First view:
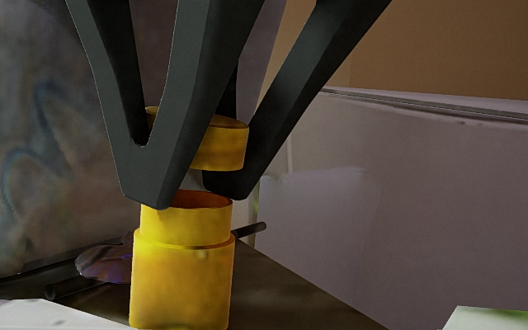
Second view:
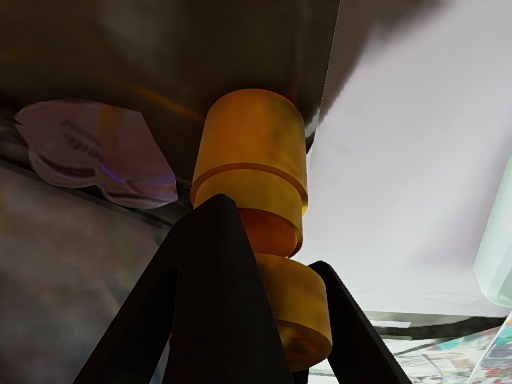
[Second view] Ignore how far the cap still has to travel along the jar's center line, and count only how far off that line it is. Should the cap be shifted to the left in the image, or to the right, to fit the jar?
It should be shifted to the left.
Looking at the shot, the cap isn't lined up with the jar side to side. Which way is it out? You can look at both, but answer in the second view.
Right
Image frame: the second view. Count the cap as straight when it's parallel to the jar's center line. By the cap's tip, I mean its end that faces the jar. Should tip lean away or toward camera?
toward
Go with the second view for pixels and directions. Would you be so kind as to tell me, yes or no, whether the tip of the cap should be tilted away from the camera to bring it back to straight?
No
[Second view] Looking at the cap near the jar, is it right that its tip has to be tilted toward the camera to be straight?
Yes
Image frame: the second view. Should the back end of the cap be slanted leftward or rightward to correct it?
It should be slanted leftward.
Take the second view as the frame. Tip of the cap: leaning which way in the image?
Left
